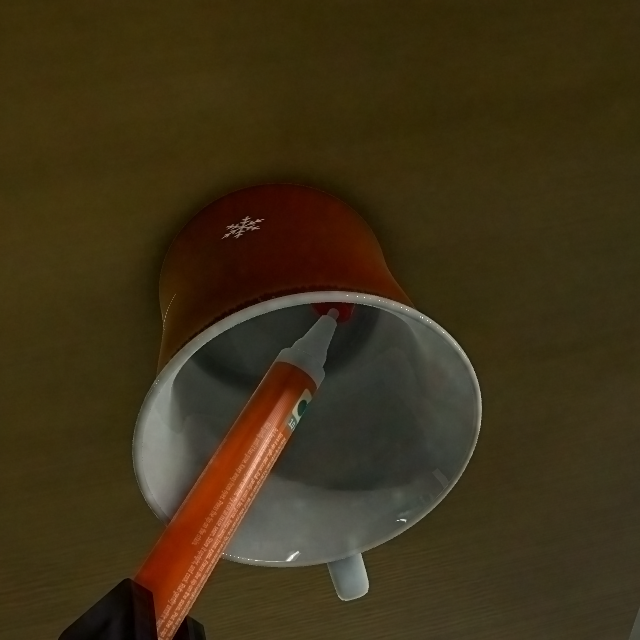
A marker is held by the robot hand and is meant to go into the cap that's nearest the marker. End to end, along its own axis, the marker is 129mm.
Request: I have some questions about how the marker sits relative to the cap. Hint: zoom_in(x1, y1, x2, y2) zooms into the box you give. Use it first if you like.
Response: zoom_in(280, 280, 390, 390)
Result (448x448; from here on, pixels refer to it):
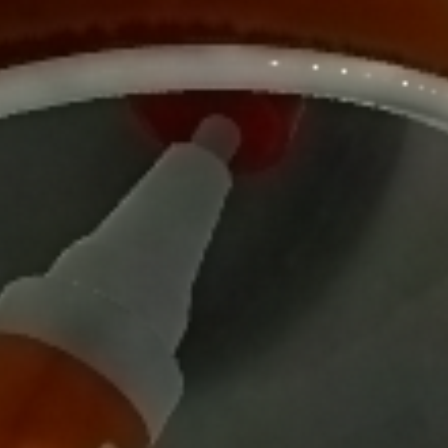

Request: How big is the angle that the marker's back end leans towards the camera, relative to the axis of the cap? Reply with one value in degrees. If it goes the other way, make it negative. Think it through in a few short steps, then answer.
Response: If it were straight, the marker would be seen about 55° from end-on
It's seen about 57° from end-on
Its back end leans 57 - 55 = 2° away from the camera, so its leading end points towards the camera
=> -2

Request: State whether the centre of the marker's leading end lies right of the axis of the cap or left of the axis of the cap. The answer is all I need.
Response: Right

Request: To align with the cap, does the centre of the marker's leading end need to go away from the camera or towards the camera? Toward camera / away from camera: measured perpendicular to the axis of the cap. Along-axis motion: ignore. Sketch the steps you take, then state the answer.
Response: Leading end at (225, 124), cap at (206, 116)
Gap along the axis ≈ 1.6 mm
Pushed straight in, it lands at (232, 111)
Its miss has a component of 16.4 px towards the camera
Scale that way ≈ 6.63 px/mm
Offset = 16.4 / 6.63 = 2.5 mm
=> Away

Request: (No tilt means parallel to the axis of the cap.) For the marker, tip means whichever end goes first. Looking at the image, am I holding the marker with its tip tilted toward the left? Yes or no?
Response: No

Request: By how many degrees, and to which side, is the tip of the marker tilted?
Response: 4° to the right

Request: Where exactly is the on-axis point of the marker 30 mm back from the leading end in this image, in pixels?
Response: (59, 395)

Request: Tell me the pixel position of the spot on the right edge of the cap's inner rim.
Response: (271, 150)

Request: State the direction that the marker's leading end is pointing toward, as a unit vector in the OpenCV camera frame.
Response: [0.45, -0.72, 0.53]

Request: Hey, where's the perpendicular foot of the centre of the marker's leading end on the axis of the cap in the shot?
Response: (199, 129)
